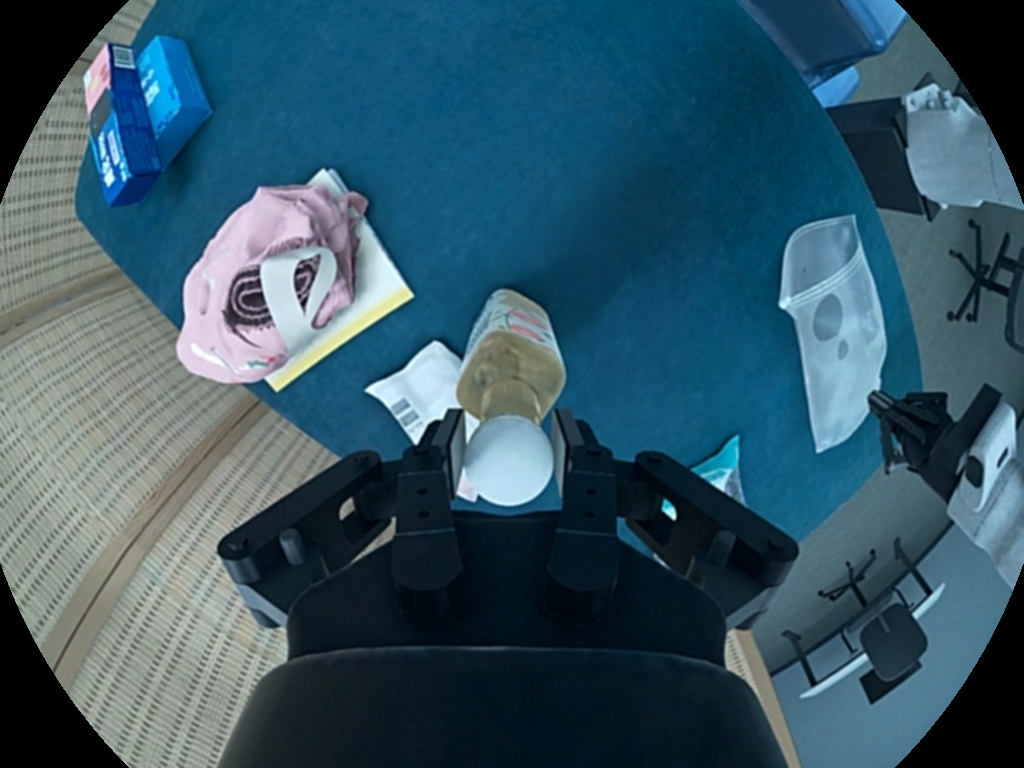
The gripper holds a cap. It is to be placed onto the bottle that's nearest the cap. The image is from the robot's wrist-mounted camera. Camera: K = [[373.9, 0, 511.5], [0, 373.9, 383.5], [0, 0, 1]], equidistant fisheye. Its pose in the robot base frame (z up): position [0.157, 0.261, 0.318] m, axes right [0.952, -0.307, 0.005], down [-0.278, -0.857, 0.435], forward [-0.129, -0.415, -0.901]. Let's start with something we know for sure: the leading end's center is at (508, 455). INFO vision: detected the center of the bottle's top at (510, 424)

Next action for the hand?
Swing the cap's back end 29° away from the camera, pivoting on its leading end. Move the cap 1 mm right and 1 mm away from the camera. Then slide it straight on.
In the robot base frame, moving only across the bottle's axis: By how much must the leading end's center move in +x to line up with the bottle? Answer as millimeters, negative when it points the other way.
0
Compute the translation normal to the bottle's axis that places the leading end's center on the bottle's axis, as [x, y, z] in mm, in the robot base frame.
[0.1, -1.6, 0.0]
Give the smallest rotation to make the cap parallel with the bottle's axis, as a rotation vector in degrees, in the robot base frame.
[27, -9, 0]
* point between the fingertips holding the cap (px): (508, 435)
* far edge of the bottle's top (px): (510, 449)
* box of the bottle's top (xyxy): [479, 396, 541, 449]
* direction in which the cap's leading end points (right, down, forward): [0.00, 0.05, 1.00]
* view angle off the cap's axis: 8°
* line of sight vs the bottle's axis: 32°
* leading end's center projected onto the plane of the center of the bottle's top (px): (508, 422)
